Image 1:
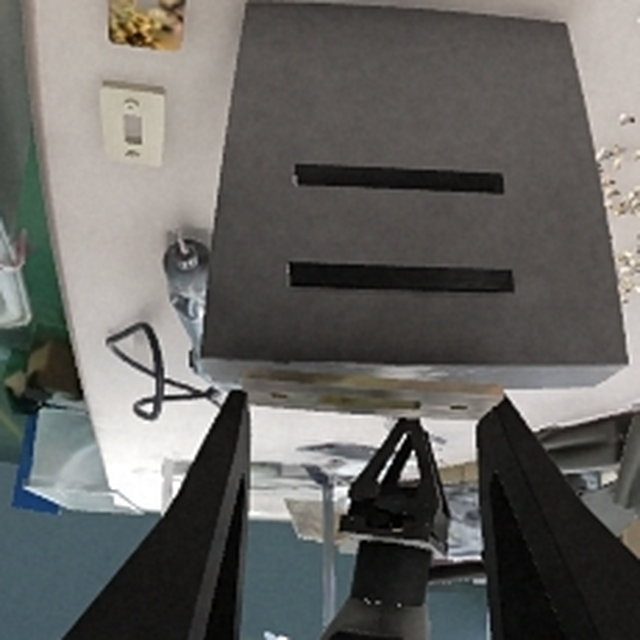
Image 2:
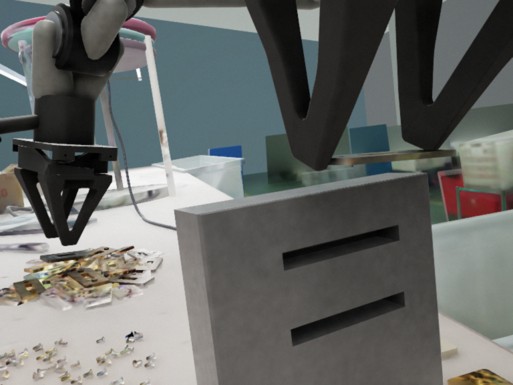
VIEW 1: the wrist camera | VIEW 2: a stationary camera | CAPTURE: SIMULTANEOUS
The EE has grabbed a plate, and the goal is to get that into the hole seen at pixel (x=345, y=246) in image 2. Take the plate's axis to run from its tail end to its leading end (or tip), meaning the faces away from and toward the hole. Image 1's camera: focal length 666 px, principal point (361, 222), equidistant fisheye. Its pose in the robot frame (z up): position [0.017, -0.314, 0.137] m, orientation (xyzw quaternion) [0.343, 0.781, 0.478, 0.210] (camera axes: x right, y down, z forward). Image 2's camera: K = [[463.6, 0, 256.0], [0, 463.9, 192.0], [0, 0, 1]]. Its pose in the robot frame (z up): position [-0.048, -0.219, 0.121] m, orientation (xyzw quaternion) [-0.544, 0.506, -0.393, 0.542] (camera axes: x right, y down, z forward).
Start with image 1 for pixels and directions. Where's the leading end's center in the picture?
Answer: (366, 410)

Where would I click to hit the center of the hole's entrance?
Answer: (403, 278)

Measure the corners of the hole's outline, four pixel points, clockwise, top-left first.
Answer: (288, 261), (512, 269), (514, 293), (287, 286)

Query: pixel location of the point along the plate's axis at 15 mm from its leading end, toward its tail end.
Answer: (371, 391)

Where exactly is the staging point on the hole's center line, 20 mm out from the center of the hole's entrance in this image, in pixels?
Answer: (416, 238)

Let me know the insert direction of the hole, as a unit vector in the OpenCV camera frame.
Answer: [-0.07, 0.45, 0.89]

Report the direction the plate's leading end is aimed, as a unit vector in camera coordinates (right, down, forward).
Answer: [-0.05, 0.49, 0.87]

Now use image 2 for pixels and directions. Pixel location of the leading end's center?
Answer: (360, 156)

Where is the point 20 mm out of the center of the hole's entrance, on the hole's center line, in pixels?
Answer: (387, 255)

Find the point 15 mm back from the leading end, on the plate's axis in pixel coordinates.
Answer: (393, 156)

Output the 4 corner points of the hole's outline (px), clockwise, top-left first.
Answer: (282, 253), (398, 224), (399, 240), (284, 270)

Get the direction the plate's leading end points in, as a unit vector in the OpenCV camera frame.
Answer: [-0.49, -0.07, 0.87]

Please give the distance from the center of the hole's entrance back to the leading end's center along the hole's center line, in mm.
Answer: 2.5

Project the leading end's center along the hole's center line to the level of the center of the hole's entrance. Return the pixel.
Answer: (355, 156)

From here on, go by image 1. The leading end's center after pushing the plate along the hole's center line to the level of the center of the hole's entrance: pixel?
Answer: (365, 412)

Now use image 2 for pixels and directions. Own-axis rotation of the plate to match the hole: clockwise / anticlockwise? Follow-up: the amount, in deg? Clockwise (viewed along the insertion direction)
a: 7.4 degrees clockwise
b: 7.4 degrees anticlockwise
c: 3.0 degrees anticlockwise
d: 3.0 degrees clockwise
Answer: c

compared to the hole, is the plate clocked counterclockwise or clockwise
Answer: clockwise

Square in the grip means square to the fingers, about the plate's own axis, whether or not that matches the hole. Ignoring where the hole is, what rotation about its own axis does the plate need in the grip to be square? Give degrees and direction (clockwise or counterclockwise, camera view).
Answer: 3.9° counterclockwise

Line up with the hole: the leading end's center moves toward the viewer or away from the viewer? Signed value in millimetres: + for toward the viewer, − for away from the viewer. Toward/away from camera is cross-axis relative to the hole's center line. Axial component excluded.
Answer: 1.3

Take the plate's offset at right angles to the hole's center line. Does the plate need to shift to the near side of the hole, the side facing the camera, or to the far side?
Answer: near

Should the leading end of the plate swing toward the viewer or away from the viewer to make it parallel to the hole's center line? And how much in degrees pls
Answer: 1.4 degrees away

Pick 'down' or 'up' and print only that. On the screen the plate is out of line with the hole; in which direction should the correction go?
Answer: down

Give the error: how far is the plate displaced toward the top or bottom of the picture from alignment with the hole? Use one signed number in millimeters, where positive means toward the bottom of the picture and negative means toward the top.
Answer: -30.7 mm

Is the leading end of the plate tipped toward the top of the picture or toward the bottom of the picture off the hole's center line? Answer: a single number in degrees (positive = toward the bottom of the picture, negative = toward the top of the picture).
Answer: -2.0
